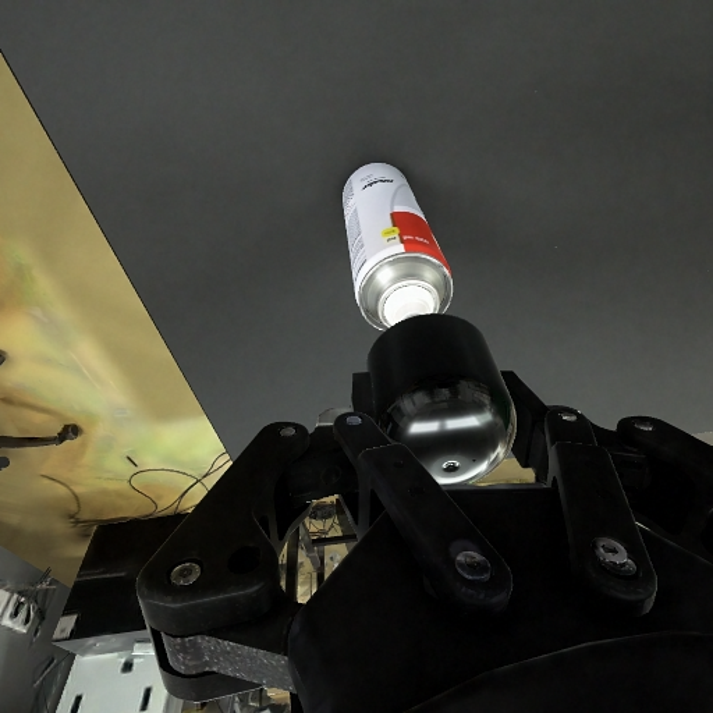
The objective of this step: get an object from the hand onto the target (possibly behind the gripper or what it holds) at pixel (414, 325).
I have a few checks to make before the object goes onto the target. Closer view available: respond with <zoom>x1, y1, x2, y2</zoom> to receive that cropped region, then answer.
<zoom>310, 300, 520, 510</zoom>
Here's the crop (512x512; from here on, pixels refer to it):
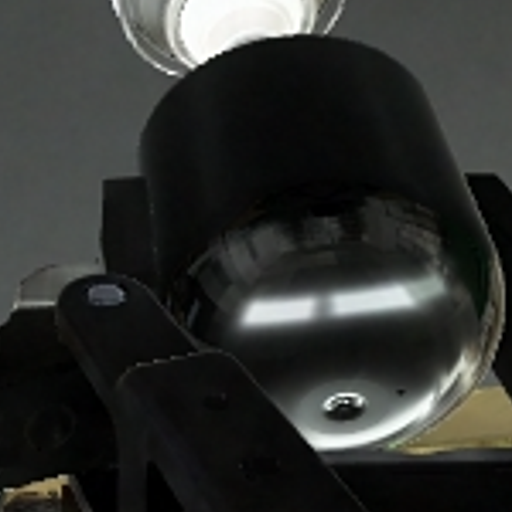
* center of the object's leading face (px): (286, 158)
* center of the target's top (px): (254, 62)
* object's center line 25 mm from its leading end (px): (310, 261)
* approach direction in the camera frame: [-0.08, -0.66, 0.74]
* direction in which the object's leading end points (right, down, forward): [-0.01, -0.63, 0.78]
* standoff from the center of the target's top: 28 mm
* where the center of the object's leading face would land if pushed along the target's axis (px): (256, 61)
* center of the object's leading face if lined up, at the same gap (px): (283, 160)
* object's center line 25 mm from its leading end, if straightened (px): (318, 266)

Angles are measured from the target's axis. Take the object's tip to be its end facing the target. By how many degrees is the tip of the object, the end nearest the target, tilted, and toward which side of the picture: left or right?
2.4° to the right

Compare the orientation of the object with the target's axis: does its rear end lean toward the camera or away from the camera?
toward

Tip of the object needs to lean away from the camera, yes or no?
No
